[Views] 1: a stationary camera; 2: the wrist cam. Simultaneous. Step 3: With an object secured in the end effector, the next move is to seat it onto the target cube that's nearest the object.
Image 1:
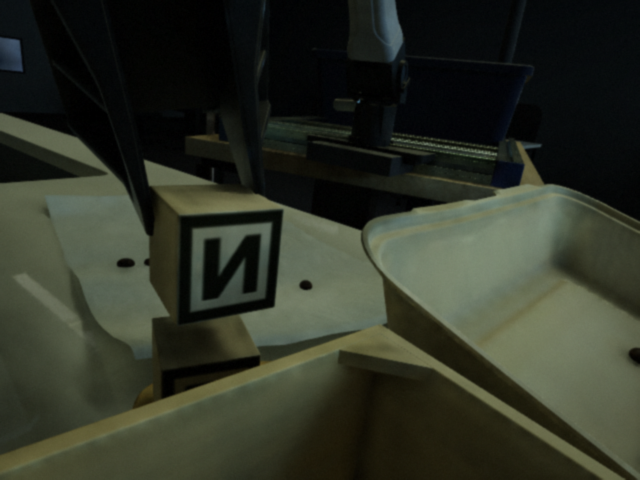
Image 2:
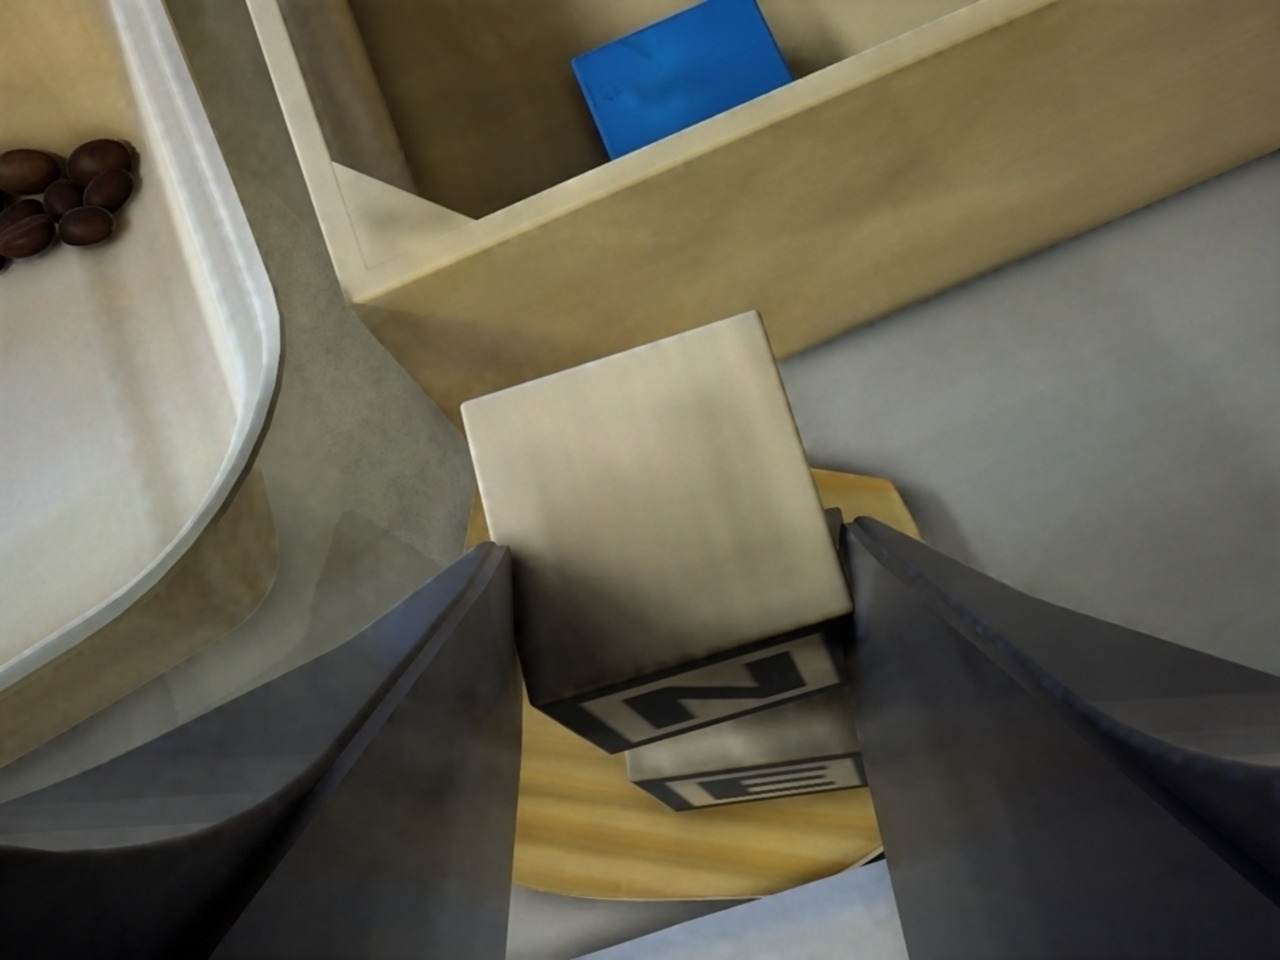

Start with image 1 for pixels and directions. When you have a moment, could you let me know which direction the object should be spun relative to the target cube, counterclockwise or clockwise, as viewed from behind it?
Clockwise
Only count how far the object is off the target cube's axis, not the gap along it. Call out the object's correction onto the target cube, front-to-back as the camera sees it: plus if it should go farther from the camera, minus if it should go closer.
+2.6 mm
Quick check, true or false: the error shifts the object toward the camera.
True
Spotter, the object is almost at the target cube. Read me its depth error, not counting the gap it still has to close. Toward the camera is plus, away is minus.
+2.6 mm
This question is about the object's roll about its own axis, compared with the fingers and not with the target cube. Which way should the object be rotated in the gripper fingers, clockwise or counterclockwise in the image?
Clockwise
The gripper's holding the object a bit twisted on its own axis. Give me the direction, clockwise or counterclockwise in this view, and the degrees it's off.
Counterclockwise, 11.2°
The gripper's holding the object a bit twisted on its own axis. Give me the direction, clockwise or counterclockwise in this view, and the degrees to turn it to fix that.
Clockwise, 11.2°
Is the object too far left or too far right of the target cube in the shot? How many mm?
Right, 1.5 mm
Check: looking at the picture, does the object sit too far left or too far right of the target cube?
Too far right
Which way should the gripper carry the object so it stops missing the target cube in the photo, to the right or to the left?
It should carry it to the left.
